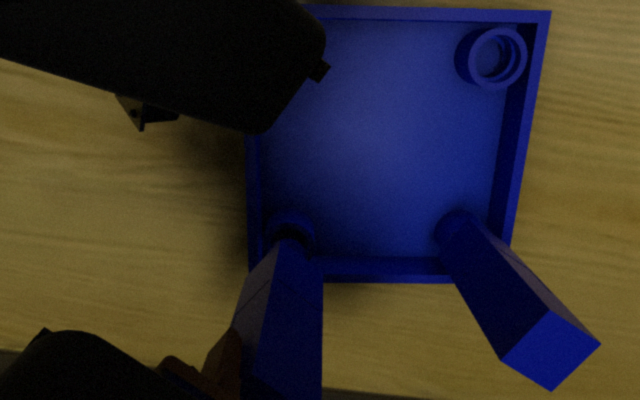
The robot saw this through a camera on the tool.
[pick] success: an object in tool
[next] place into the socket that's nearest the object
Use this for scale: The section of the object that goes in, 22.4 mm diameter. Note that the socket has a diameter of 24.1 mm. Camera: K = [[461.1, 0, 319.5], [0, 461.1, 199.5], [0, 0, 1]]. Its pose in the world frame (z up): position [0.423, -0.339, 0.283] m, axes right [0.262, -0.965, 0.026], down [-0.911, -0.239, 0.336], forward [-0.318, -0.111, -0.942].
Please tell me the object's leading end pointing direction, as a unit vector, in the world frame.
[0.03, -0.03, -1.00]
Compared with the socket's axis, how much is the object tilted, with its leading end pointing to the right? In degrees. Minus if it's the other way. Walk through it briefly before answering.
Leading end at (288, 253)
50 mm back along its center line: (279, 301)
If it were straight, that would be at (284, 300)
The difference has a component of 3.9 px to the left
At about 2.08 px/mm, that's 3.9 / 2.08 = 1.9 mm
Its rear end leans asin(1.9 / 50) = 2° that way, so its leading end points to the right
=> 2
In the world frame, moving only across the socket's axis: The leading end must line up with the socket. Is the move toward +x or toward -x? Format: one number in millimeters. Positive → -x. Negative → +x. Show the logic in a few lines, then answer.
Move to the right ≈ -0.1 mm, along [0.16, -0.99, 0.00]
Move further from the camera ≈ 0.2 mm, along [-0.99, -0.16, 0.00]
x: -0.1 × 0.16 + 0.2 × -0.99 = -0.2 mm
=> 0.2
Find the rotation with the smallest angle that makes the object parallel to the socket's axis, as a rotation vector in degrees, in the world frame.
[2, 2, 0]
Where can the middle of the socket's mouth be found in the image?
(288, 246)
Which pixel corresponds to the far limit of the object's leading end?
(286, 269)
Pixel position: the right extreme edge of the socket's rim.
(308, 248)
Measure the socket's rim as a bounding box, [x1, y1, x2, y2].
[268, 228, 308, 265]
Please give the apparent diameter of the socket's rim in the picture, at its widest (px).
41
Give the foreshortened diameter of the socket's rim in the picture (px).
36
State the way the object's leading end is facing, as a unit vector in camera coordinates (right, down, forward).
[0.01, -0.35, 0.94]
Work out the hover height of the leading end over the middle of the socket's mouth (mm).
10.0
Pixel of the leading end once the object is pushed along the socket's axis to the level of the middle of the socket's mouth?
(288, 246)
